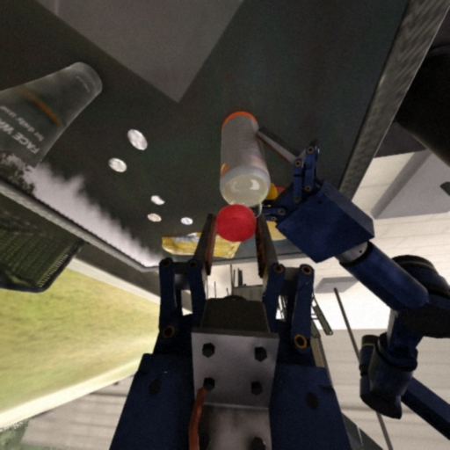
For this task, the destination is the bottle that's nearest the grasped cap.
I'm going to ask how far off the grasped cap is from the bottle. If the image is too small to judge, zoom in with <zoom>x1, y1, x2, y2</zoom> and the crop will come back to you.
<zoom>190, 170, 290, 270</zoom>
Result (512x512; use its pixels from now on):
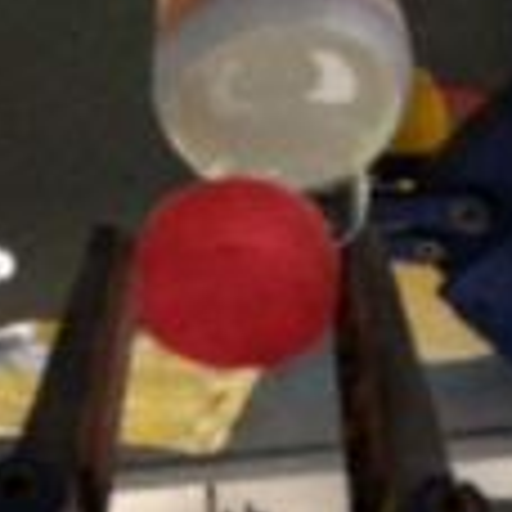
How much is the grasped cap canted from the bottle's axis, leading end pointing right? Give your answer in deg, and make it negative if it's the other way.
2
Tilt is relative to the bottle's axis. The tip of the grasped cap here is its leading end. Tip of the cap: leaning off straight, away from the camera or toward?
Away
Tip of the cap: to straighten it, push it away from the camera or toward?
Toward
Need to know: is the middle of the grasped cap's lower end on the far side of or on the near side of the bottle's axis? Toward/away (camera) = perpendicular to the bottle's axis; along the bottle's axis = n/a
near side
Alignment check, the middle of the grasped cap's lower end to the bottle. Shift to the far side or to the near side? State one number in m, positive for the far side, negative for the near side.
0.0049
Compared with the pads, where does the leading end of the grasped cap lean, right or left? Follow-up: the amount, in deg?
0°
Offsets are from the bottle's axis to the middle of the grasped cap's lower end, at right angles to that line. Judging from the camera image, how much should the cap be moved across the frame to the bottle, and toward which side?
11.7 mm toward the right
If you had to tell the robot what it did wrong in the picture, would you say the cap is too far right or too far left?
I'd say it's too far left.
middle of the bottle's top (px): (292, 216)
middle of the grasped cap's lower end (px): (236, 244)
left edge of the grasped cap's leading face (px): (143, 248)
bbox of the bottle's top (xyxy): [222, 168, 365, 258]
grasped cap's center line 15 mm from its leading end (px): (234, 301)
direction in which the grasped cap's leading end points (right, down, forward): [0.06, -0.73, 0.68]
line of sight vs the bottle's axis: 51°
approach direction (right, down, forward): [0.00, -0.82, 0.58]
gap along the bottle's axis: 0.0102 m
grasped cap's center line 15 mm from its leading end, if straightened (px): (238, 307)
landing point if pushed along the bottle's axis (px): (234, 204)
